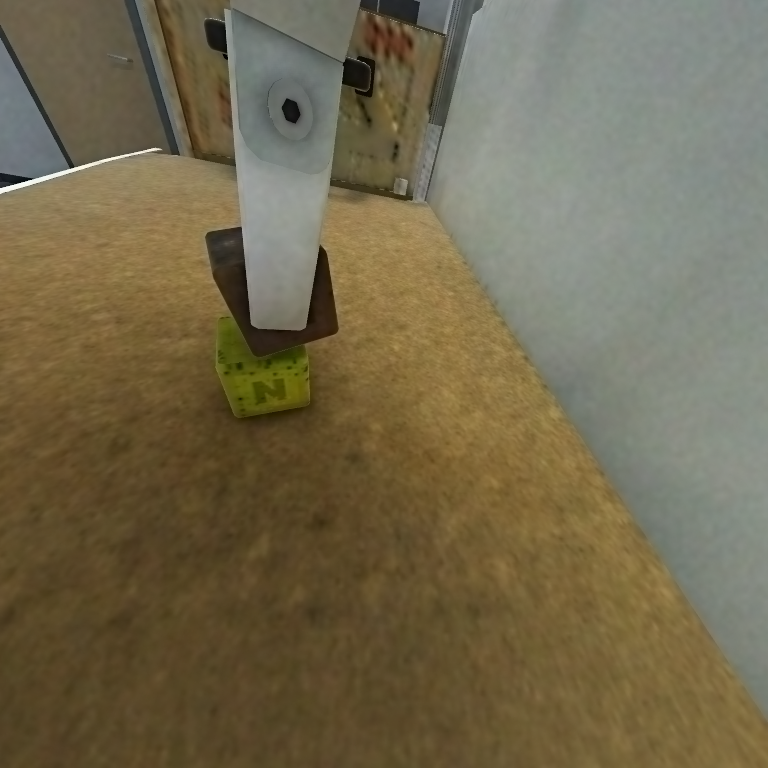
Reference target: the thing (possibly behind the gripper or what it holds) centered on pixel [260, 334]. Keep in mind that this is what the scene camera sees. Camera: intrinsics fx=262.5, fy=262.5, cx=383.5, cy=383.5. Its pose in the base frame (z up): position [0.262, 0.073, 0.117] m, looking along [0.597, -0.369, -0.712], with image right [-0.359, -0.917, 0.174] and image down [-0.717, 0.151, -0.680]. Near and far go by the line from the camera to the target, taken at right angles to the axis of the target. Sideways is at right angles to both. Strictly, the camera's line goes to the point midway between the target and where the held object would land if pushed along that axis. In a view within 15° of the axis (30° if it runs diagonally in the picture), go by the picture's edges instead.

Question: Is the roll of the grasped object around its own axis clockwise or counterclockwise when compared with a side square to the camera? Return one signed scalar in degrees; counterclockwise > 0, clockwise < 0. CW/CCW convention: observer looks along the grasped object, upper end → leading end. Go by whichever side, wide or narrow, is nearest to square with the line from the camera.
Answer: +4.0
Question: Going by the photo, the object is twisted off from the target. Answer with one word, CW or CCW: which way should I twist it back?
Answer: CW
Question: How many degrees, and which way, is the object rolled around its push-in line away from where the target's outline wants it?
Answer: 6.4° counterclockwise.
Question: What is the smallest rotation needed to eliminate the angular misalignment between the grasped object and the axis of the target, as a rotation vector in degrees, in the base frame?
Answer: [10, -1, 0]
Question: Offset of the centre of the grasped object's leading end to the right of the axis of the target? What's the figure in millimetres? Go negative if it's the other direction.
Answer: +13
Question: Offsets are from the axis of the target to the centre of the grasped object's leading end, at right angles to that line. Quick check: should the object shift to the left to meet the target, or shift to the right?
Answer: It should shift to the left.
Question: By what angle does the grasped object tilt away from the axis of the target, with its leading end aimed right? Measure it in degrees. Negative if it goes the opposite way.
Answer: +10.4
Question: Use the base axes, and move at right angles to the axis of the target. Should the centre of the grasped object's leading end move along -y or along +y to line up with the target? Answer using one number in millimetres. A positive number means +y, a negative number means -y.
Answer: +13
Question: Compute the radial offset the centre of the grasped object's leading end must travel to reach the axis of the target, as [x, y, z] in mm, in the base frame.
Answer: [1.2, 12.8, 0.0]
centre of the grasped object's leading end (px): (289, 324)
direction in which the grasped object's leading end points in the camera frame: [0.00, 0.65, 0.76]
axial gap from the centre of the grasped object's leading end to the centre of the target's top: 5 mm
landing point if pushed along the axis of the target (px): (290, 334)
